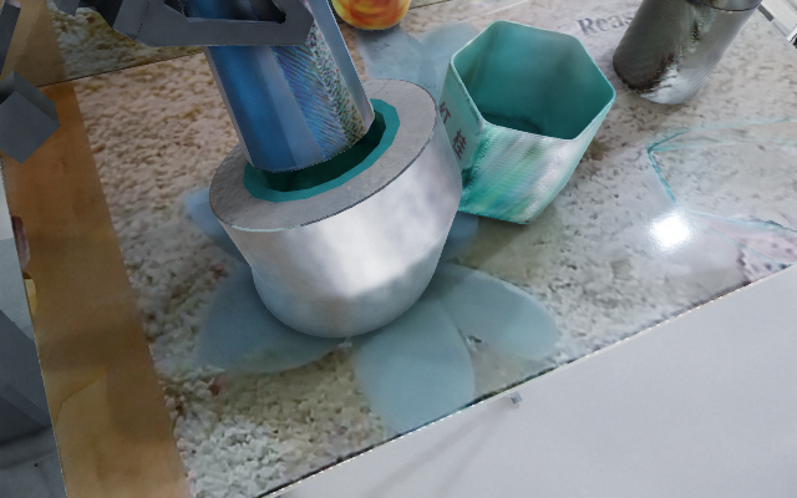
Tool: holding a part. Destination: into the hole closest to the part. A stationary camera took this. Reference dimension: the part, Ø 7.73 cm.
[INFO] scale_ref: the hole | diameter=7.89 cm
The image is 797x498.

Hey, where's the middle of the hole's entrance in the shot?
x=319, y=146
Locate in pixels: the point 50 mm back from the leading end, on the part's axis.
x=276, y=53
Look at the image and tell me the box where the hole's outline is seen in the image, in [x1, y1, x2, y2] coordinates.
[256, 105, 384, 192]
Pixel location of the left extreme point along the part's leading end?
x=247, y=160
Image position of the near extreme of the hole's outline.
x=336, y=178
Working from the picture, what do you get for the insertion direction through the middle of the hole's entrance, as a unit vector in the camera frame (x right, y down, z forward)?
[0.33, 0.71, 0.63]
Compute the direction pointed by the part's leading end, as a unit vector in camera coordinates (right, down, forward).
[0.27, 0.74, 0.61]
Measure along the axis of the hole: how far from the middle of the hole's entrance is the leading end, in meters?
0.0042 m
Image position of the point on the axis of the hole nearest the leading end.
x=316, y=140
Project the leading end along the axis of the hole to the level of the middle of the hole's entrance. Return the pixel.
x=313, y=139
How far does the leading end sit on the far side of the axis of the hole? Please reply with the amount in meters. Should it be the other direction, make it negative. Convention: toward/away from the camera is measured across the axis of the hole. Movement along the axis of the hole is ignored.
+0.0104
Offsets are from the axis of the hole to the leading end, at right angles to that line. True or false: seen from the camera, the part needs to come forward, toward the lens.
True
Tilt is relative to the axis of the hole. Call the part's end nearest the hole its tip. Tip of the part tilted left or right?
Left
